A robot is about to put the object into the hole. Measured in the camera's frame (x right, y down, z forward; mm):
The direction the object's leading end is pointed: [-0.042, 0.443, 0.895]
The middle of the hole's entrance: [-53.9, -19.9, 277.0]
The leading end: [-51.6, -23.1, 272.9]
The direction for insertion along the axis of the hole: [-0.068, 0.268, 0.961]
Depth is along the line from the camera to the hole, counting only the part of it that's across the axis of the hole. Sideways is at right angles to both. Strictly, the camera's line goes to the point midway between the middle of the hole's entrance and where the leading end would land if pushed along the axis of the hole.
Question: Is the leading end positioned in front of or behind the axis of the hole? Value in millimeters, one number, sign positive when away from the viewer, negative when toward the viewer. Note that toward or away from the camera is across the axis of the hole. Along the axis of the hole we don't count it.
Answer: 1.2
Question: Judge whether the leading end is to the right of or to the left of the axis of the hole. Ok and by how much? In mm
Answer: 2.6 mm right
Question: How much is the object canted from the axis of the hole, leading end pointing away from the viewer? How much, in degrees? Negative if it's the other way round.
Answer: -11
